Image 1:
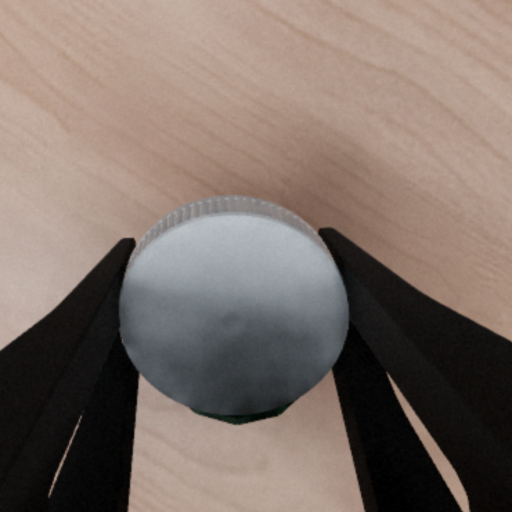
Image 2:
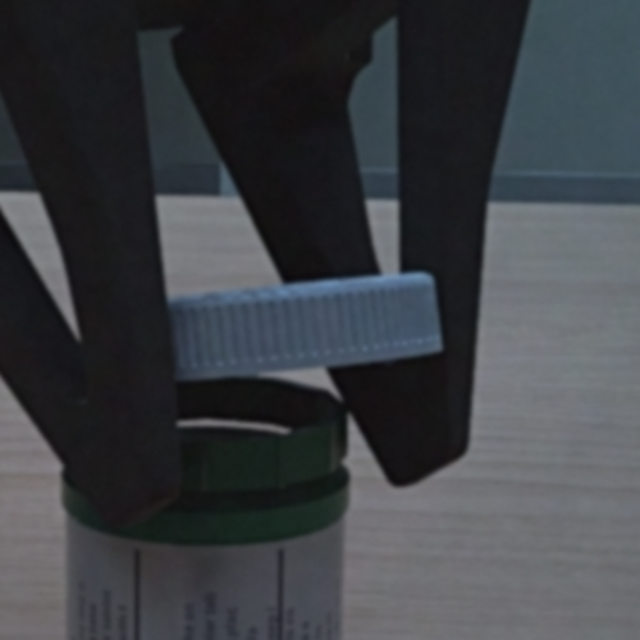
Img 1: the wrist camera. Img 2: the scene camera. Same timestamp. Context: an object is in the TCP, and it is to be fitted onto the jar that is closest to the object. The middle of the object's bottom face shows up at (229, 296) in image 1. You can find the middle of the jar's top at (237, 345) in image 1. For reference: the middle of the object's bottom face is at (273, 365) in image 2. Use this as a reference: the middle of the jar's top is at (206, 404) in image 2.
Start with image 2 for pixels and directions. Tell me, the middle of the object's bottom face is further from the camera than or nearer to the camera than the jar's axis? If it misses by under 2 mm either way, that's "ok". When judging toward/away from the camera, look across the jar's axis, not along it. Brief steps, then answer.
Image 2: leading end at (273, 365), jar at (206, 404)
Image 1: leading end at (229, 296), jar at (237, 345)
Let g be the gap along the axis, d the offset away from image 2's camera, and s the offset to the right in image 2
s ≈ 8.2 mm
In image 2 it looks 4.7 mm out along the axis: 0.97 g + 0.25 d = 4.7
In image 1 it looks 0.4 mm across the axis (right is positive): -0.66 d - 0.75 s = 0.4
Solving: g = 7.4 mm, d = -9.9 mm
Answer: nearer
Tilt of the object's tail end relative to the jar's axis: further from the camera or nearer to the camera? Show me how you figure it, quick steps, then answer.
If it were straight, the object would be seen about 76° from end-on
It's seen about 88° from end-on
Its tail end leans 88 - 76 = 12° further from the camera, so its leading end points nearer to the camera
Answer: further
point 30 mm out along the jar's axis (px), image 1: (253, 423)
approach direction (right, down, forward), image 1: [0.05, -0.09, 0.99]
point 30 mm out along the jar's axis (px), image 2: (206, 167)
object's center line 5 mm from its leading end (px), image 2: (269, 324)
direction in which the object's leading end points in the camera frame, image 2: [0.10, 0.99, 0.06]
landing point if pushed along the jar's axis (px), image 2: (272, 425)
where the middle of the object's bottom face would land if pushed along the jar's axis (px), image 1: (227, 285)
